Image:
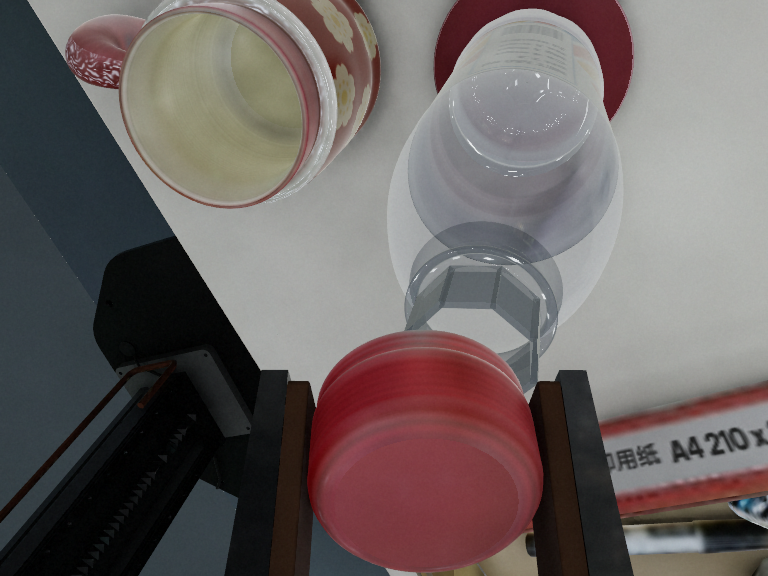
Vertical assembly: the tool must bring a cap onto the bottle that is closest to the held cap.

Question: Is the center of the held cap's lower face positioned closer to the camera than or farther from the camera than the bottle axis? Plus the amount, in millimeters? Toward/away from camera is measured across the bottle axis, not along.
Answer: closer, 7.1 mm
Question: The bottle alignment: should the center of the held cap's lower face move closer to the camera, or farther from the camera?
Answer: farther
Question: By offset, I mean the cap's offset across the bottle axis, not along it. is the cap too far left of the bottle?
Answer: yes
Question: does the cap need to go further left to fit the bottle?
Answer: no
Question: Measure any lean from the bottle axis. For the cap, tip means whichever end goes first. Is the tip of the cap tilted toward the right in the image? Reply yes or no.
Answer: no
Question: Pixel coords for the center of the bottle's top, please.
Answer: (469, 359)
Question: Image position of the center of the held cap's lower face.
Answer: (420, 413)
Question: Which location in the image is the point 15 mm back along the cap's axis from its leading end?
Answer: (424, 488)
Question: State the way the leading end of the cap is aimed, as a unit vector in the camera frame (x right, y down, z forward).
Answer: [0.01, -0.51, 0.86]
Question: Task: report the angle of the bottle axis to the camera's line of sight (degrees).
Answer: 36.4 degrees
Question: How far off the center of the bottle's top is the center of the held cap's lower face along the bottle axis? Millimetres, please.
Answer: 26.4 mm
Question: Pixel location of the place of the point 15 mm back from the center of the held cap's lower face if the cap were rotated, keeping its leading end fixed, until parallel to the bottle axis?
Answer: (399, 485)
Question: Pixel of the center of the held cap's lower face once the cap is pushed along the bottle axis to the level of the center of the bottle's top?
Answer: (446, 321)
